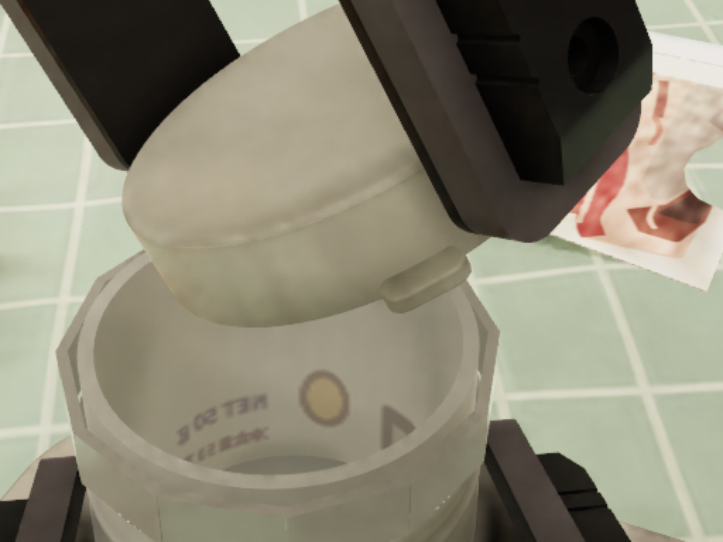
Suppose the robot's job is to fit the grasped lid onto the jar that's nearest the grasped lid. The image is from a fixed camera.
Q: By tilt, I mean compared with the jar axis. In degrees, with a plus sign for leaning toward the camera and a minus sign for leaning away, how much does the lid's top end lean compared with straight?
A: -8°

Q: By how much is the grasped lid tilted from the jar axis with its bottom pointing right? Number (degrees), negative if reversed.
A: 25

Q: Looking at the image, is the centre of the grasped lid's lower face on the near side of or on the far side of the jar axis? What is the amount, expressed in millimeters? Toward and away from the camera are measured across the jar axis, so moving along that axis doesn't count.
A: Far side, 10.2 mm

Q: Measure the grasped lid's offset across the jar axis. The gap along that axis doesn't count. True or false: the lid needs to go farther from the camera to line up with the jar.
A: False

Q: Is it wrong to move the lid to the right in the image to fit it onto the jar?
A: Yes
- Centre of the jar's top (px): [280, 331]
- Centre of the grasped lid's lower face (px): [373, 179]
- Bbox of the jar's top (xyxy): [76, 210, 480, 488]
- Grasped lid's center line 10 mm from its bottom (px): [336, 108]
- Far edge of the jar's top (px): [284, 208]
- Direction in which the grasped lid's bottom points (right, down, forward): [0.43, 0.80, 0.42]
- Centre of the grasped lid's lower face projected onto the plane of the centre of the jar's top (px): [372, 272]
